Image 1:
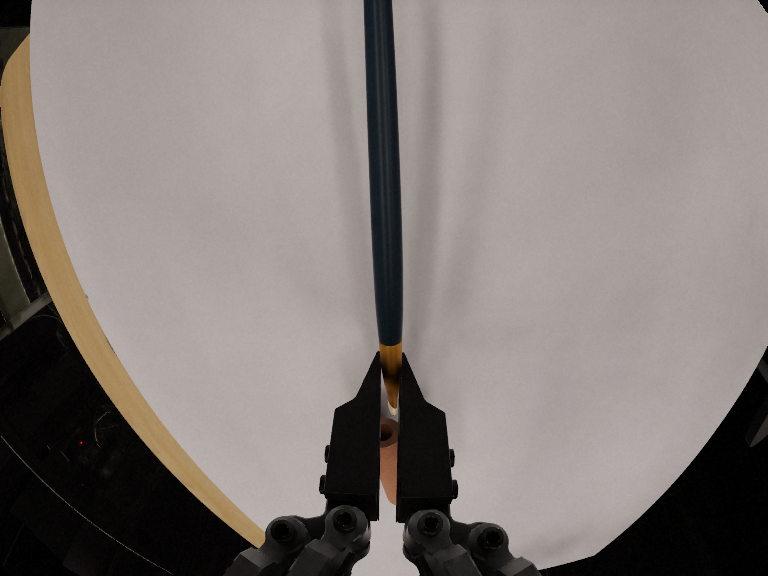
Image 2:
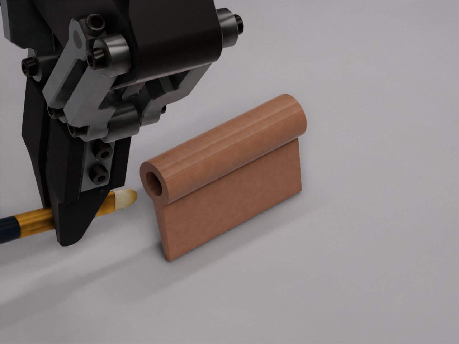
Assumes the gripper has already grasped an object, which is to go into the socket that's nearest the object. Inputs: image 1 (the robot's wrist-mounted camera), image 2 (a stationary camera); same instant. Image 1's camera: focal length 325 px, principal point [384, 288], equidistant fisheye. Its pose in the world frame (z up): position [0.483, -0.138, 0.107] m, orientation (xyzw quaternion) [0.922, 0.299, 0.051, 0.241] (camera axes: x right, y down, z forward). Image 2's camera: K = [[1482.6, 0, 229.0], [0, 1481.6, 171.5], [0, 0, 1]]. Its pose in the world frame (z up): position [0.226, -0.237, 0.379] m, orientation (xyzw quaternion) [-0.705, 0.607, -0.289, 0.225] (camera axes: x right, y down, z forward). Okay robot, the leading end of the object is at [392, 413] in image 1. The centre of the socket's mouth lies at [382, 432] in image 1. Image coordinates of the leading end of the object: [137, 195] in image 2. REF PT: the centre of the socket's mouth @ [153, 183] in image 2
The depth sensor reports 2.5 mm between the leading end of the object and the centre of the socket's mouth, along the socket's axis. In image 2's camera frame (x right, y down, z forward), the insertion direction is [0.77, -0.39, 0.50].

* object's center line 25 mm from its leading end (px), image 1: [391, 376]
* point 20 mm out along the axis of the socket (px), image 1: [373, 400]
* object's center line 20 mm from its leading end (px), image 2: [83, 209]
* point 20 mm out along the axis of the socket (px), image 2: [102, 209]
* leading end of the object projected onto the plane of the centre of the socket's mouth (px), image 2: [144, 191]
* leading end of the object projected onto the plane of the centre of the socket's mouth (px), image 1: [393, 417]
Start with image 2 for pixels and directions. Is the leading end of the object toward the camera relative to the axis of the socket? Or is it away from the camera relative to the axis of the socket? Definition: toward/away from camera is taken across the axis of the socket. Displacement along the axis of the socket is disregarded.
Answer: away
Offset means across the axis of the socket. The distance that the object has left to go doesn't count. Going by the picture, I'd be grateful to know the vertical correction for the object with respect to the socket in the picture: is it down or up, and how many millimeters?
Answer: Up, 0.9 mm
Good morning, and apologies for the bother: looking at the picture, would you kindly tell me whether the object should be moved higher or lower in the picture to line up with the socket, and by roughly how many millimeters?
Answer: Higher, by 0.9 mm
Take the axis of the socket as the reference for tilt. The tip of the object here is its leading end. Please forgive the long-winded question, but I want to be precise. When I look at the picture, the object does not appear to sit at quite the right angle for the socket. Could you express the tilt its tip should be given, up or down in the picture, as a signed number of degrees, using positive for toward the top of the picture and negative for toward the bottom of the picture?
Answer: +11°
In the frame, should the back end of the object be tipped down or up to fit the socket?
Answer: down
